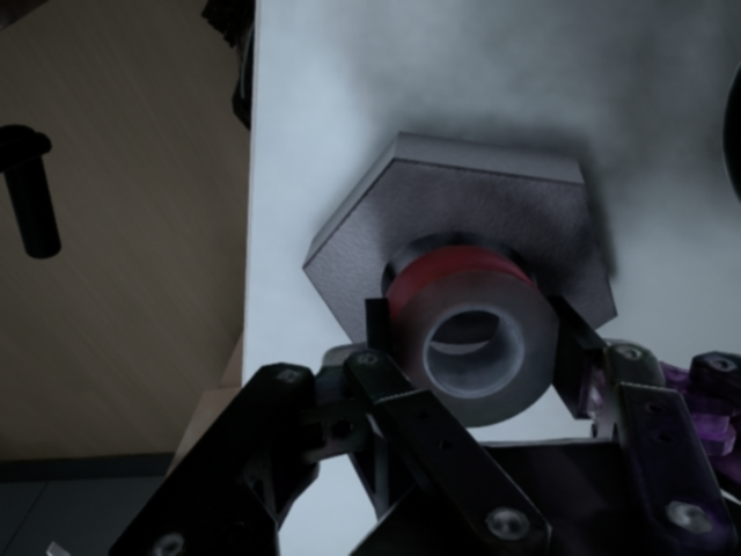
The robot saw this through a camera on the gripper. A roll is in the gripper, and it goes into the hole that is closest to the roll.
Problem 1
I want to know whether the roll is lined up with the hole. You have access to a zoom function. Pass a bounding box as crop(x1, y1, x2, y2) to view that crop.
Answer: crop(330, 180, 610, 460)
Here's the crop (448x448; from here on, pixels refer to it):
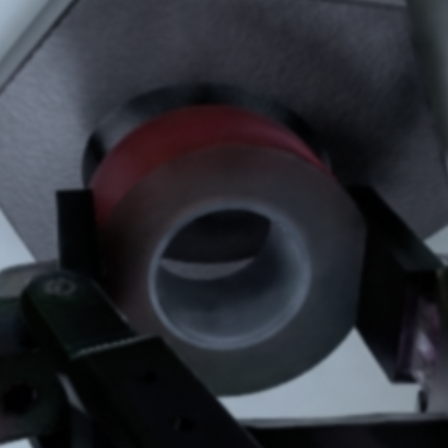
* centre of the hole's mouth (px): x=203, y=180
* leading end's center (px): x=207, y=221
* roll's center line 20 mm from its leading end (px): x=225, y=265
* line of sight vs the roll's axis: 26°
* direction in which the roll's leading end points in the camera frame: [-0.02, -0.34, 0.94]
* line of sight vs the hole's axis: 42°
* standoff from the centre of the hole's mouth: 13.4 mm
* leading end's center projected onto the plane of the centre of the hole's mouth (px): x=207, y=178
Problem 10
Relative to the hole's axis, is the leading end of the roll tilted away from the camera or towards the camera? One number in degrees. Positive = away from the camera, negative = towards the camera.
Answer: 20
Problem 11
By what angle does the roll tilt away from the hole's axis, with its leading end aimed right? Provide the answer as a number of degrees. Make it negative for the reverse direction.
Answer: -10
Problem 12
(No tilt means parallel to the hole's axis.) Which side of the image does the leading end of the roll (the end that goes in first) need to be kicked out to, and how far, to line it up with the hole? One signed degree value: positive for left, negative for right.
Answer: -10°
